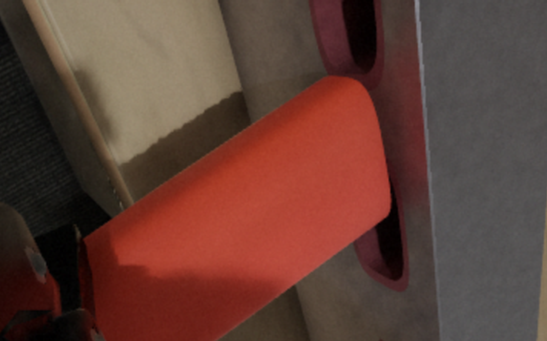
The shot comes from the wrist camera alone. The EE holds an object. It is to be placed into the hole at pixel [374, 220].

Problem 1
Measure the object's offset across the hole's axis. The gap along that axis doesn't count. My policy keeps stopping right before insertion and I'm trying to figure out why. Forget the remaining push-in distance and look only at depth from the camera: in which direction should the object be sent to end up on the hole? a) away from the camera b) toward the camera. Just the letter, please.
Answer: a

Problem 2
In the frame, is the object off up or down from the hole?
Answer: up

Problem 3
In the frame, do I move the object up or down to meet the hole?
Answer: down

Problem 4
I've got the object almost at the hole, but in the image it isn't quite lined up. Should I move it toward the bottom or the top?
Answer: bottom

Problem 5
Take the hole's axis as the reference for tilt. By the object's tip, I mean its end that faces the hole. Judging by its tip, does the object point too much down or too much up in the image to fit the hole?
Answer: up
